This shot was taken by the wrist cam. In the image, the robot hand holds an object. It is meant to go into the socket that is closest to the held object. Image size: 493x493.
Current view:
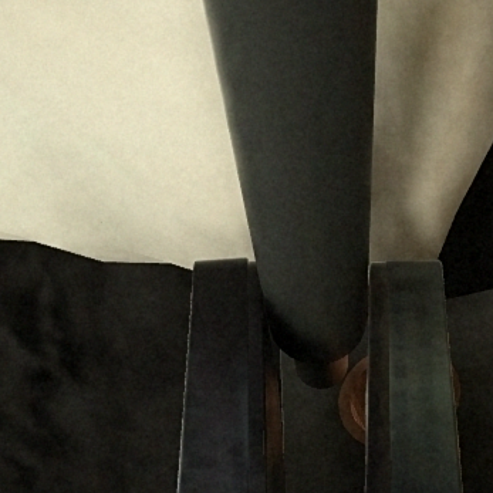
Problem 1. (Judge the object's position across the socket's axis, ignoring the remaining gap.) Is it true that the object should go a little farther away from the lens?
No
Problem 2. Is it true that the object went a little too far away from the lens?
Yes
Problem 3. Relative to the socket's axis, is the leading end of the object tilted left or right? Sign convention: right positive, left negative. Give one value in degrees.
-9
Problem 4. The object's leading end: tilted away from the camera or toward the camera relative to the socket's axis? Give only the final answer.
away
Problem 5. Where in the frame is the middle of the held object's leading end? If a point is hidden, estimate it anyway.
x=321, y=364
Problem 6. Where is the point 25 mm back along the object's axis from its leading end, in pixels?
x=313, y=264
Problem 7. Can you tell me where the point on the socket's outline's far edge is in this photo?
x=379, y=359
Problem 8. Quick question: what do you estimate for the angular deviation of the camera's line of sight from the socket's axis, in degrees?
34
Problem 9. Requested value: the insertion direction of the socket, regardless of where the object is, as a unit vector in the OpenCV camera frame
[0.32, 0.59, 0.74]
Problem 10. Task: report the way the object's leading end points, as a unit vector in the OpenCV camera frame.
[0.08, 0.42, 0.90]
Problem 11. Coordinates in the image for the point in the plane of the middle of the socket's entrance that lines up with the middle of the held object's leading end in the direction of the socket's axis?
x=331, y=382
